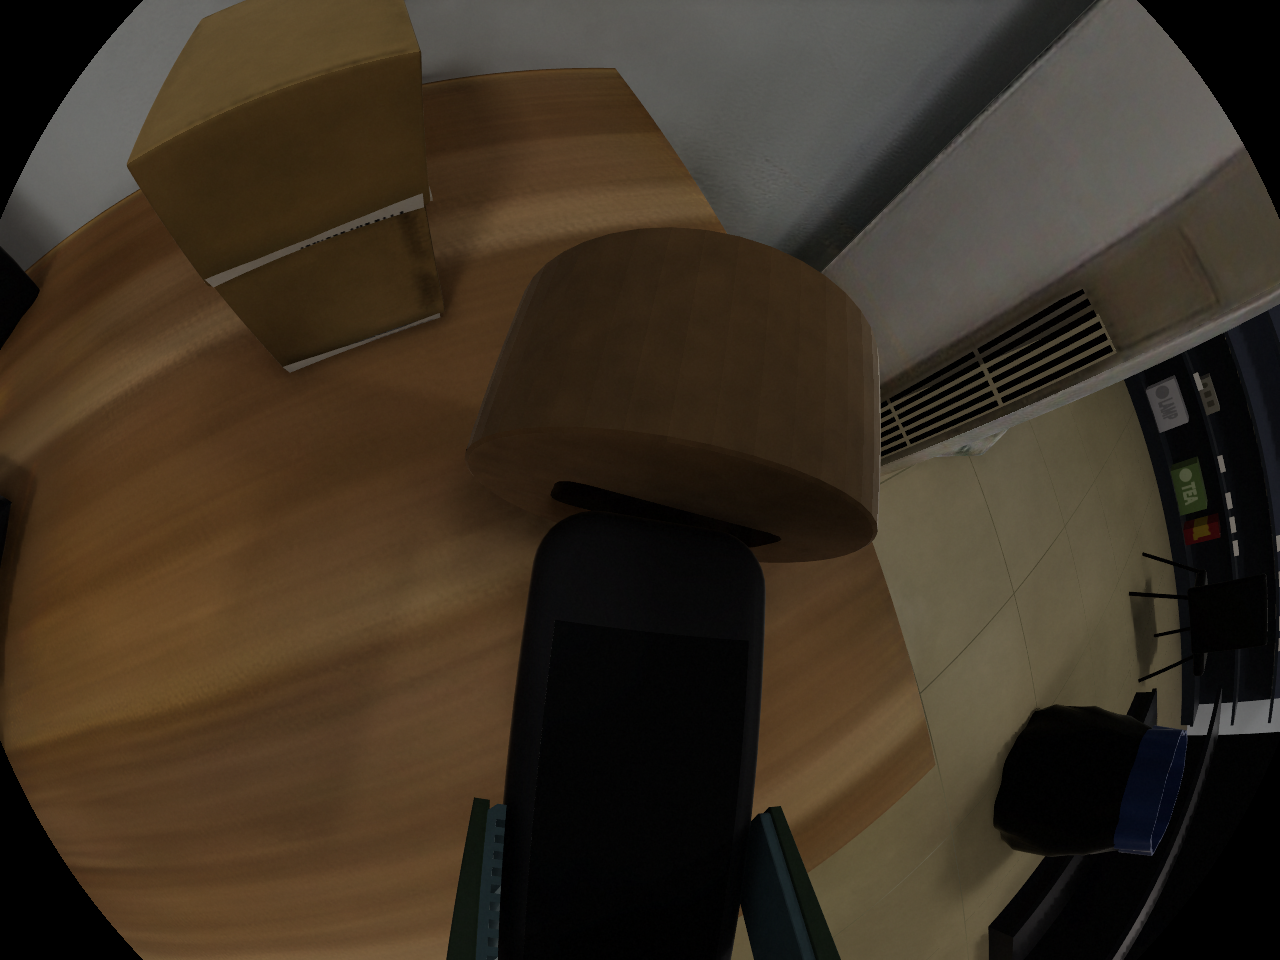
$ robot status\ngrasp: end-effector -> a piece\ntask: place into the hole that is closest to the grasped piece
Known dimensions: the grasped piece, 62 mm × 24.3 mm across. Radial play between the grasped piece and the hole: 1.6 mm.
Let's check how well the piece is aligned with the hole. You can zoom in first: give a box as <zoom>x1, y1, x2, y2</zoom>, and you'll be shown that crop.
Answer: <zoom>270, 270, 960, 960</zoom>
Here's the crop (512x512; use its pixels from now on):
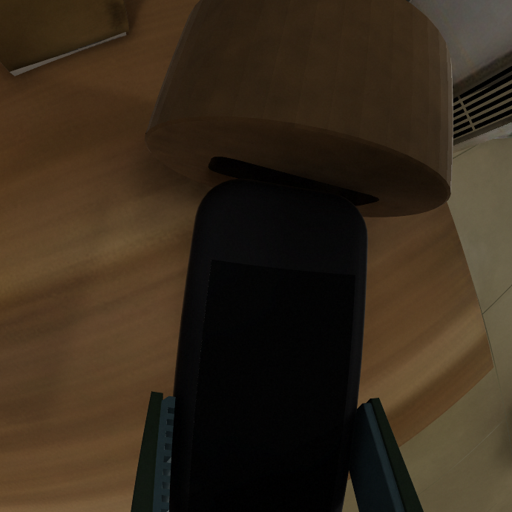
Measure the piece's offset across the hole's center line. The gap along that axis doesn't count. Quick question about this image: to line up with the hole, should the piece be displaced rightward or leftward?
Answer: It should be displaced rightward.
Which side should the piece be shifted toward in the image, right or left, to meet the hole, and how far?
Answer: Right, 3.0 mm
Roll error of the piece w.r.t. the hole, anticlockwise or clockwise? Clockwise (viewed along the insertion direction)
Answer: Anticlockwise
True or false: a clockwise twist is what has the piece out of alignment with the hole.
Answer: False
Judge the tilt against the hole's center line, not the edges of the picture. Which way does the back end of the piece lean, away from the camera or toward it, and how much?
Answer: Toward the camera, 7 degrees.
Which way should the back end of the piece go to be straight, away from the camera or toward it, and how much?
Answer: Away from the camera, 7 degrees.
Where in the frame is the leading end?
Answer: (284, 191)
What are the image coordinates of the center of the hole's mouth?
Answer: (294, 184)
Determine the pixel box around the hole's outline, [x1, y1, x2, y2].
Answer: [206, 153, 386, 207]
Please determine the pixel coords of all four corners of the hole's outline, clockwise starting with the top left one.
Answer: (213, 153), (386, 199), (352, 207), (206, 170)
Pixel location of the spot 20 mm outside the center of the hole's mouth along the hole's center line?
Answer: (283, 237)
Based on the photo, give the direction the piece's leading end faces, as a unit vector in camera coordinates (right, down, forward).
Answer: [0.09, -0.91, 0.41]
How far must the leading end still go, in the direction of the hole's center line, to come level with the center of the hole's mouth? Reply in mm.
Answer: 3.3 mm
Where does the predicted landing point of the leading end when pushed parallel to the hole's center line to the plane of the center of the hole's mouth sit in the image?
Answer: (286, 183)
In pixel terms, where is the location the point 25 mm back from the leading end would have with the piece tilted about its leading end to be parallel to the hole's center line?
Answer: (271, 257)
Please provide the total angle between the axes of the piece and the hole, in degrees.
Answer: 9
